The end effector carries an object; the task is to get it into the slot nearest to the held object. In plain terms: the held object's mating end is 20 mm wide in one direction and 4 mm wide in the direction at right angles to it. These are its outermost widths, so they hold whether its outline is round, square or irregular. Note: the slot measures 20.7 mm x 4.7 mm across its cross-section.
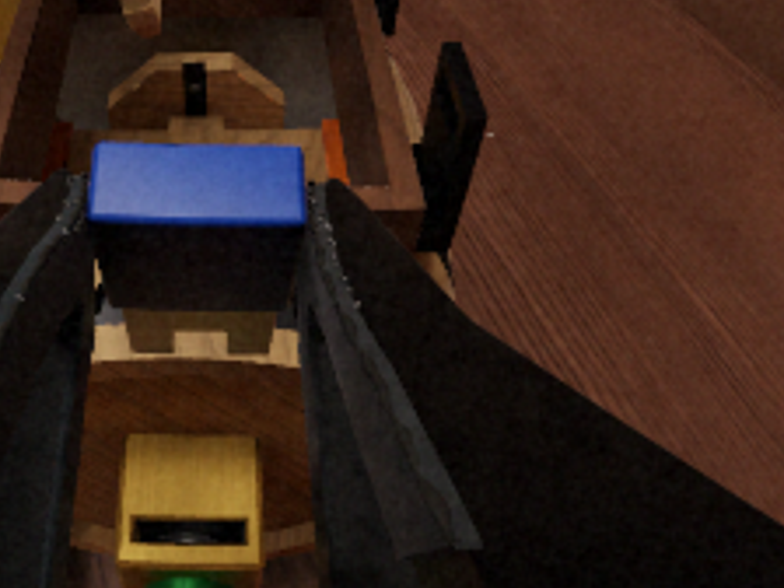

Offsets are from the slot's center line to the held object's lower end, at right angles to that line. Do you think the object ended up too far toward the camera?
No

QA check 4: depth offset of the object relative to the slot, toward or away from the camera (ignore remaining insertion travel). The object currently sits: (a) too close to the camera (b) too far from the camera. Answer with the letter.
b

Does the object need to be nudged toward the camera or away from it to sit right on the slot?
Toward it

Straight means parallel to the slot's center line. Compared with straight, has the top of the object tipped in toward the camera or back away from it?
It has tipped 13 degrees in toward the camera.

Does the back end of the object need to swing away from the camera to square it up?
Yes

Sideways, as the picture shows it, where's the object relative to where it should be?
Too far right

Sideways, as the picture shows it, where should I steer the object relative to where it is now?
Further left

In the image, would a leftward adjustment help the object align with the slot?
Yes
